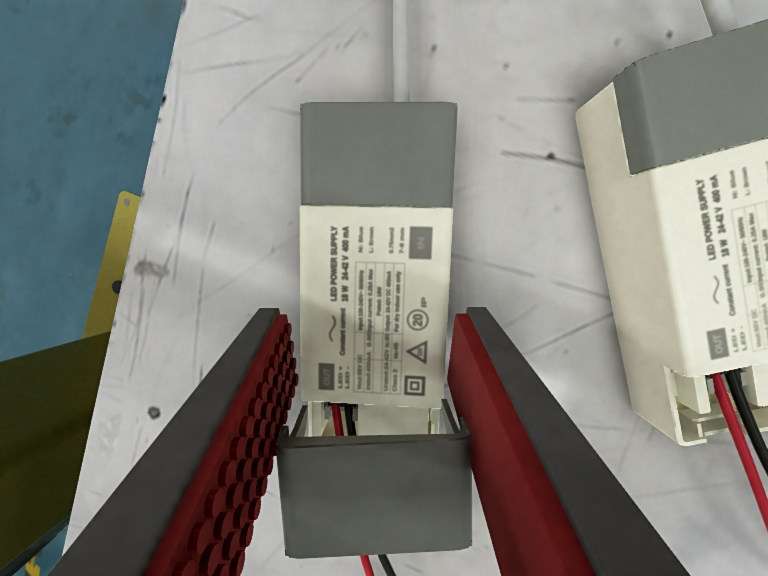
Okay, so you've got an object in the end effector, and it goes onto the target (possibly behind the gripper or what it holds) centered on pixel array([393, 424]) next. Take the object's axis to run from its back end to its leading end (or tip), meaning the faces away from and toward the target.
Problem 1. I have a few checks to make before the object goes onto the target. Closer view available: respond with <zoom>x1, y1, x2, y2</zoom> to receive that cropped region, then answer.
<zoom>250, 336, 490, 576</zoom>
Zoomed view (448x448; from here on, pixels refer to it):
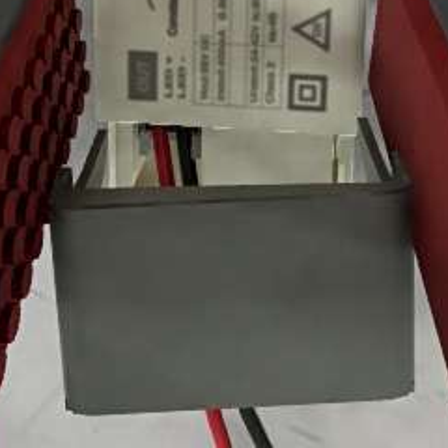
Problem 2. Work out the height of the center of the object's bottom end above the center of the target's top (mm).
10
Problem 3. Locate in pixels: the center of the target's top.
(267, 164)
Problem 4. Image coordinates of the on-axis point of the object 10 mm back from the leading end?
(235, 250)
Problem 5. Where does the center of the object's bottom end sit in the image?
(236, 199)
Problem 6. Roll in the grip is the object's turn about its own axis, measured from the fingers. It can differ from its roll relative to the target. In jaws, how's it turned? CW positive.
-2.4°
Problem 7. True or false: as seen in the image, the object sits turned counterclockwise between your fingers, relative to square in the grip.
True
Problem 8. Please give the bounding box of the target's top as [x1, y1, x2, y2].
[201, 121, 335, 208]
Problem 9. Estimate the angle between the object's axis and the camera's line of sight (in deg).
32.9
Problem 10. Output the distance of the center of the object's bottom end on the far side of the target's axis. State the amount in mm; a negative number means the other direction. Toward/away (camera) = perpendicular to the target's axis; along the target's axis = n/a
0
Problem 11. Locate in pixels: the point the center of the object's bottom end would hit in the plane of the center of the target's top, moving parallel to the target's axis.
(242, 160)
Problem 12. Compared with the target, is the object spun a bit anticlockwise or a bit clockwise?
anticlockwise
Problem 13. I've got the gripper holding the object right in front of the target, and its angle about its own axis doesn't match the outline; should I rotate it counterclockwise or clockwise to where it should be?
Rotate it 3.0° clockwise.
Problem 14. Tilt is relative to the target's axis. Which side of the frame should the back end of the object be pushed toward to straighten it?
Left
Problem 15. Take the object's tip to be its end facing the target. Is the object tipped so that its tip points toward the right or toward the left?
Its tip points toward the left.
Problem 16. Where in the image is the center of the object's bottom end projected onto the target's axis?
(263, 205)
